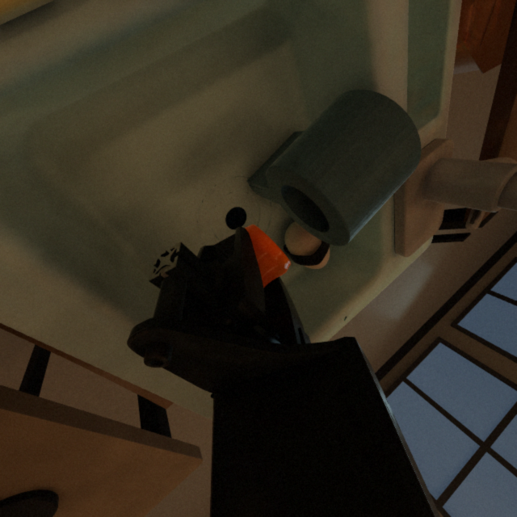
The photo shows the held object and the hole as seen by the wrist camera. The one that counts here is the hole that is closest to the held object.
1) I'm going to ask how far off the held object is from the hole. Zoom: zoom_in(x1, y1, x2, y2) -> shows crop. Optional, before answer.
zoom_in(240, 150, 360, 270)
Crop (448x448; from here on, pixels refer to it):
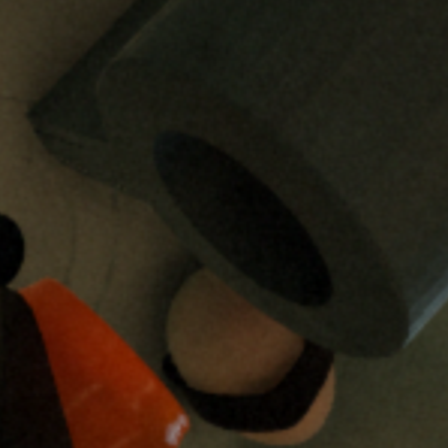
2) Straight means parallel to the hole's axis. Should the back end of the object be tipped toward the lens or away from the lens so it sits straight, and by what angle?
Toward the lens, 3°
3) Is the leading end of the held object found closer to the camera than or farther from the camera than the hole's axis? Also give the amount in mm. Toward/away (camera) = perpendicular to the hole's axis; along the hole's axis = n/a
closer, 1.5 mm
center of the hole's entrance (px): (239, 223)
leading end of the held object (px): (122, 347)
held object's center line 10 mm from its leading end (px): (73, 396)
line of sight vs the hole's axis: 71°
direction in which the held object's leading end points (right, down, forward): [0.71, -0.70, 0.00]
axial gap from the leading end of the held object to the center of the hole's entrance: 25.2 mm
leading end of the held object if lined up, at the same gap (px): (122, 348)
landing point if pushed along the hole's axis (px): (241, 220)
